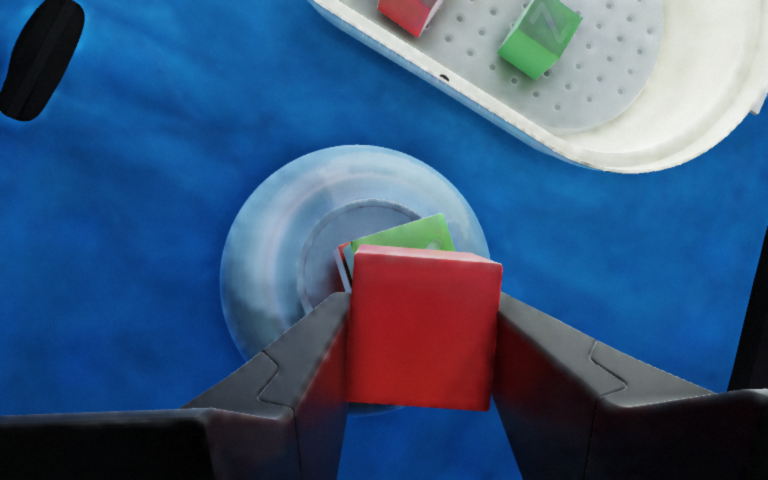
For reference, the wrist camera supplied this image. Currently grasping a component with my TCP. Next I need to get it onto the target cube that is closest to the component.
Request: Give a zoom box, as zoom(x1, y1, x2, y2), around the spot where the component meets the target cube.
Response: zoom(180, 100, 530, 450)
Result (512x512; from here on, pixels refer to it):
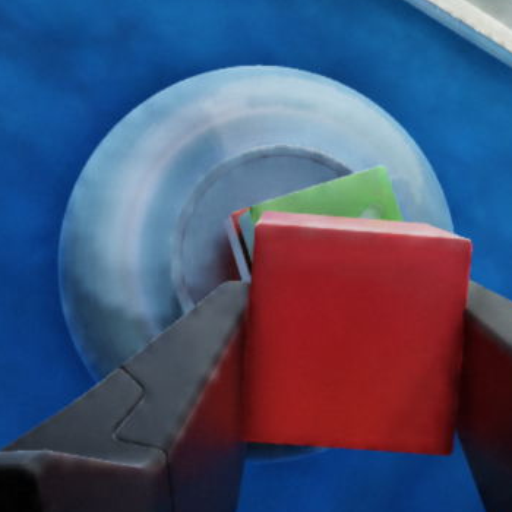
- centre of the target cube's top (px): [342, 256]
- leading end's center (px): [338, 300]
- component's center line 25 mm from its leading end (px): [352, 333]
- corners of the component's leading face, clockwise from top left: [262, 210], [428, 223], [413, 389], [249, 377]
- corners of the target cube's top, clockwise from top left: [248, 206], [385, 163], [433, 304], [295, 353]
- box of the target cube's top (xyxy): [248, 163, 433, 353]
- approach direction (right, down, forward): [-0.16, 0.09, 0.98]
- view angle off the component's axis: 11°
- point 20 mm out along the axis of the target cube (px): [368, 253]

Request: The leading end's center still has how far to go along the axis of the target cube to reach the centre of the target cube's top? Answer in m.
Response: Unclear from nearly end-on: about 0.0010 to 0.0150 m. A side view would help.
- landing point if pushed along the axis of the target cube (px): [323, 297]

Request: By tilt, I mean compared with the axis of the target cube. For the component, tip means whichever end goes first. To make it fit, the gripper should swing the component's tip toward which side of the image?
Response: Left

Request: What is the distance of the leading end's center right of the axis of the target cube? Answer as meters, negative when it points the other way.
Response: -0.0037

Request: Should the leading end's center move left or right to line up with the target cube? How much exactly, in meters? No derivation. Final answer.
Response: right, 0.0037 m

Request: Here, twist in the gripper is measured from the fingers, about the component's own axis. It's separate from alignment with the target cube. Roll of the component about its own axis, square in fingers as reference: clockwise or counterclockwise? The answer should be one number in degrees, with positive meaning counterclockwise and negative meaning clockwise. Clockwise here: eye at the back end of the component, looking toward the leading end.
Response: -6

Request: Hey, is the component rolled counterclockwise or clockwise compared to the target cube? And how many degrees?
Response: clockwise, 22°

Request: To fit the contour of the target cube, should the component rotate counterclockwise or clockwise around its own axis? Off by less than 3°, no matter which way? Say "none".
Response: counterclockwise

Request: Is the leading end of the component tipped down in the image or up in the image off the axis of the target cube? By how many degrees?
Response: up, 8°

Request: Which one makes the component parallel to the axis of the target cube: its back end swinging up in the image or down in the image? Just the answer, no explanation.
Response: up

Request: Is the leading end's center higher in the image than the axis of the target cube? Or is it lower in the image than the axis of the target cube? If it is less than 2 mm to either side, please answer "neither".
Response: lower

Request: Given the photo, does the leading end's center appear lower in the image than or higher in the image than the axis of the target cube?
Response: lower
